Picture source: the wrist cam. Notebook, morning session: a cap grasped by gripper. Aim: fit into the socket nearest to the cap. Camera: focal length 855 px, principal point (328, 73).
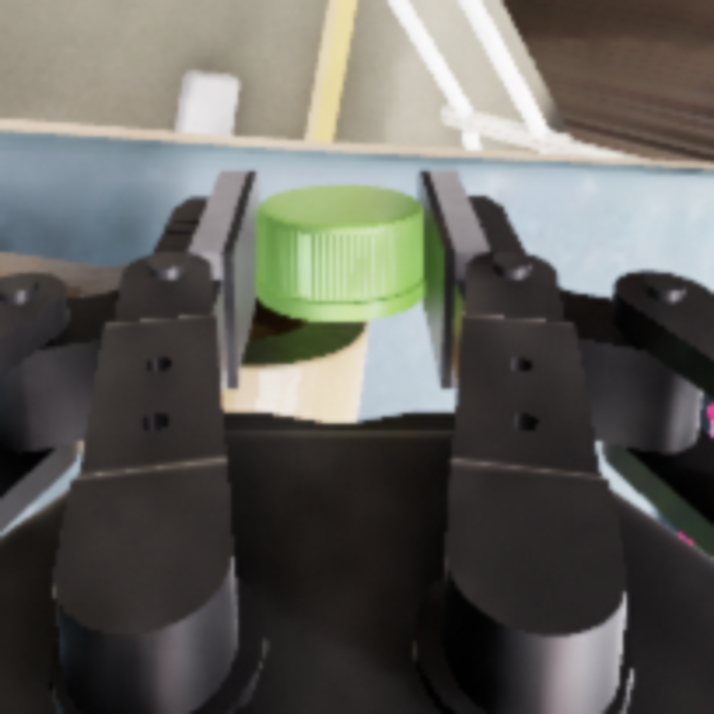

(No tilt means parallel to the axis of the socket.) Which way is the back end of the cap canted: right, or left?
It's canted left.
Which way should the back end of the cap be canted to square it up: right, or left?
It should be canted right.
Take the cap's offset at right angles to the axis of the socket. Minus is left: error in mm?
20 mm
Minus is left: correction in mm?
-20 mm
